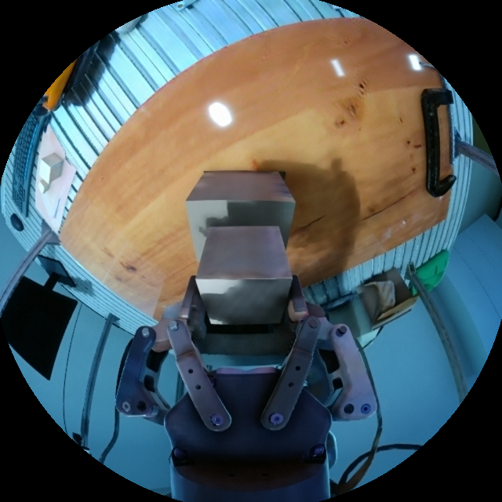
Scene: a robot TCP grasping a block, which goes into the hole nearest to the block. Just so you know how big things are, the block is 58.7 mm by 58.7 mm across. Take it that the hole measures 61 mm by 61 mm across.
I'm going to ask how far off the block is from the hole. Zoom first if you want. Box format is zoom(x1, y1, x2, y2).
zoom(190, 210, 340, 360)
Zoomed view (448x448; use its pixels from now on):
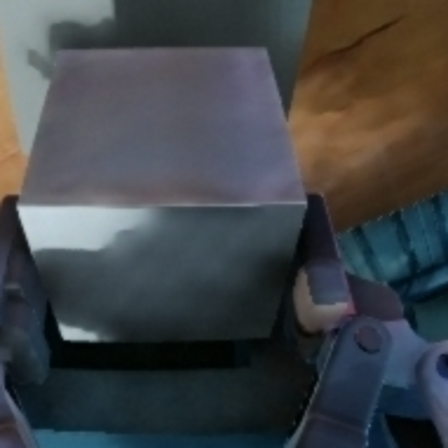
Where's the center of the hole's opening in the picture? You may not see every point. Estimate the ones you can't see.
(142, 279)
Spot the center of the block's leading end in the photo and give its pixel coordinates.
(165, 258)
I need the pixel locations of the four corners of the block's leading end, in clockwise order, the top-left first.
(82, 191), (248, 189), (270, 338), (63, 340)
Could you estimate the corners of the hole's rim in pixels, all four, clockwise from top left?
(56, 203), (232, 202), (250, 367), (33, 367)
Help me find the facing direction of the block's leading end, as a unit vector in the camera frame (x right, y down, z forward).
[-0.01, 0.77, 0.64]
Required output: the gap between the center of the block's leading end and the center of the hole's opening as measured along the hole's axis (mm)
1.3 mm
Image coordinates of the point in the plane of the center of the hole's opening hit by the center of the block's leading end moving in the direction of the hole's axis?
(165, 261)
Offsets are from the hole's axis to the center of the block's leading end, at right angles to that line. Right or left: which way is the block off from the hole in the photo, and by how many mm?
Right, 7.6 mm
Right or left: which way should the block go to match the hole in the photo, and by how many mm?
Left, 7.6 mm
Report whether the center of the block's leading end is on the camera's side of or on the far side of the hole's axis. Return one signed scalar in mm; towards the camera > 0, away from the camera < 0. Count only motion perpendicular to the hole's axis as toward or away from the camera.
-6.3
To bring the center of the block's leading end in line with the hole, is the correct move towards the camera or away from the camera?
towards
